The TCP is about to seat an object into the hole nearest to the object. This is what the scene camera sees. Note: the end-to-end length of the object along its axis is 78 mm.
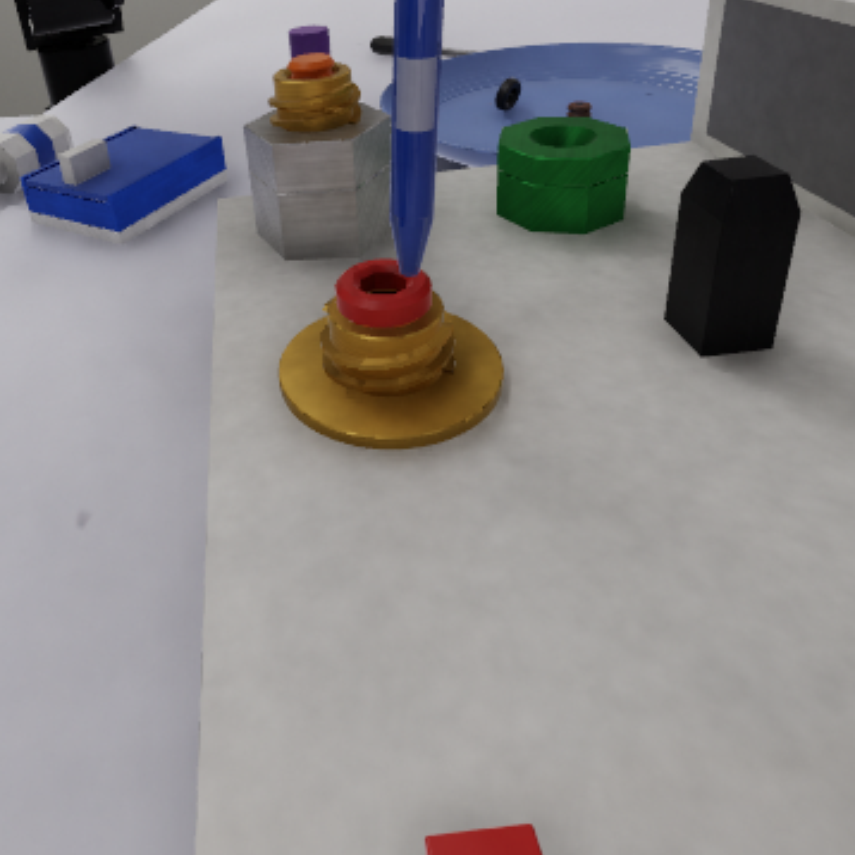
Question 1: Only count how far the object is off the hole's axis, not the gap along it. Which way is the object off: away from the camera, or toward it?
toward
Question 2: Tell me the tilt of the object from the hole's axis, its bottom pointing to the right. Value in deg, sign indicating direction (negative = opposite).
-4
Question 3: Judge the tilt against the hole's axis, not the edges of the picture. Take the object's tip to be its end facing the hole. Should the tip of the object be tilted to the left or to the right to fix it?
The tip should be tilted to the right.
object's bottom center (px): (409, 273)
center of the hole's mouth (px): (382, 278)
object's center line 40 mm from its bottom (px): (417, 54)
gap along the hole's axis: 2.2 mm
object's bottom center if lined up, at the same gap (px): (381, 268)
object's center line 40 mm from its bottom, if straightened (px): (401, 56)
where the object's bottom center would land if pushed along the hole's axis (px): (409, 283)
